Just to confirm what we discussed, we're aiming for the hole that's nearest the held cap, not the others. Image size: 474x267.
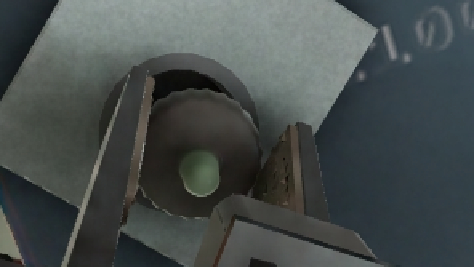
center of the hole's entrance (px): (180, 134)
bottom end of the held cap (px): (195, 149)
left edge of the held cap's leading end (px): (129, 148)
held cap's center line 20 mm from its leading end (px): (200, 176)
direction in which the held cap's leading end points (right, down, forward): [-0.05, -0.34, 0.94]
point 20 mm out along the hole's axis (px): (191, 145)
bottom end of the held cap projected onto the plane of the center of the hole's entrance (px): (192, 146)
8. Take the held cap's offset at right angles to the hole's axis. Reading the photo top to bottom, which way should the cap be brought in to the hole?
Toward the top
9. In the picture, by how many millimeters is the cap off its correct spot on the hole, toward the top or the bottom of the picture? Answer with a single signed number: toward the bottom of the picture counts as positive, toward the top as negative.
+3.6 mm
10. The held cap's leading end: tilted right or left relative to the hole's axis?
right
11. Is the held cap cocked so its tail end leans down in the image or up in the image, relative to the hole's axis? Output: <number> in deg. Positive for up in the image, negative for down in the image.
-11
